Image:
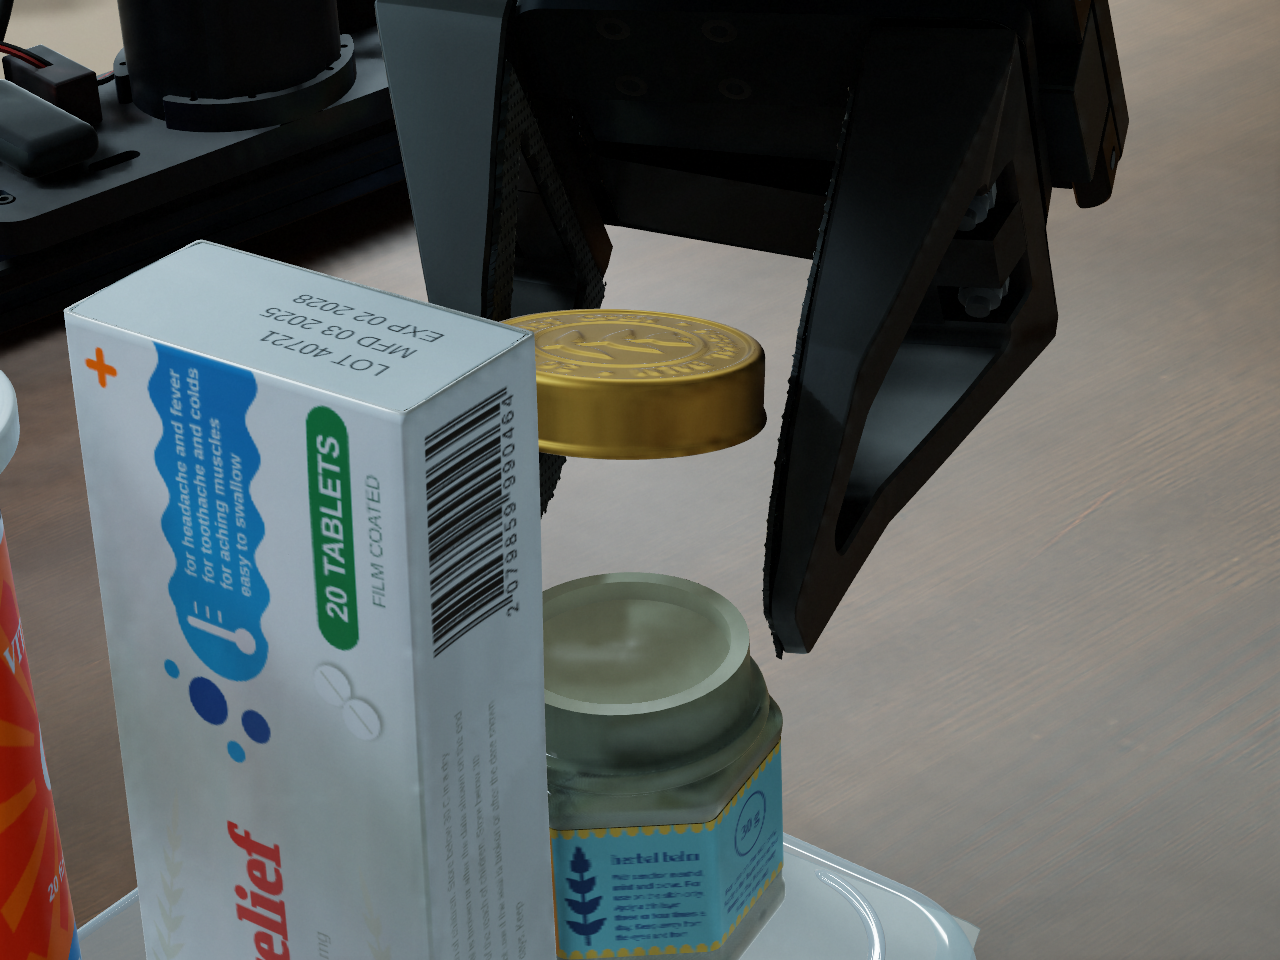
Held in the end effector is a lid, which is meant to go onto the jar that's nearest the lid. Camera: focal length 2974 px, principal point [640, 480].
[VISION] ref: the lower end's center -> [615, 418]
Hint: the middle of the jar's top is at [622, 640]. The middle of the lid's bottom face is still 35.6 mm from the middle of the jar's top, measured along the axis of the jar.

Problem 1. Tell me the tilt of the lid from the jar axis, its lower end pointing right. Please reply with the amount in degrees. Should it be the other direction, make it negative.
-4
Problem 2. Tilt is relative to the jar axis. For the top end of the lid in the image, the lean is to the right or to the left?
right
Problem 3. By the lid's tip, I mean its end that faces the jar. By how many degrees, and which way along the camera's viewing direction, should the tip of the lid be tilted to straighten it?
14° away from the camera
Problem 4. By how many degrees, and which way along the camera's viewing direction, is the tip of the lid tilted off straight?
14° toward the camera
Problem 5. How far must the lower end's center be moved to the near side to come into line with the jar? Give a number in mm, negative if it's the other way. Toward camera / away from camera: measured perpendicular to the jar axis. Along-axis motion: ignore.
0
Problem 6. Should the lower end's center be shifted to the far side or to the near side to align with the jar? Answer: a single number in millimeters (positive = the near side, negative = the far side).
0
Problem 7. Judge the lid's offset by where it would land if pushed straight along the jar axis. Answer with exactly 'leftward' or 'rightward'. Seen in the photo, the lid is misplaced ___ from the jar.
rightward
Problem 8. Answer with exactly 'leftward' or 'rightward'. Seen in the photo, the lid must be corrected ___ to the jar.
leftward
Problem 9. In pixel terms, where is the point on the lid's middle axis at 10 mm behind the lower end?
[617, 345]
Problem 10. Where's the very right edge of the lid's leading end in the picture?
[766, 420]
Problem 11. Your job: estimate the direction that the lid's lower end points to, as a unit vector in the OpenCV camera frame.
[-0.03, 0.95, 0.30]
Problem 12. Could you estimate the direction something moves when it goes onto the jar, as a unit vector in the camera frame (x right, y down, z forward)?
[0.04, 0.86, 0.51]
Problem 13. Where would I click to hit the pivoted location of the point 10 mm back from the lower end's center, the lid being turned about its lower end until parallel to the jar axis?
[611, 352]
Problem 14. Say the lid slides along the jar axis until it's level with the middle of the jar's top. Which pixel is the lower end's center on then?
[627, 639]
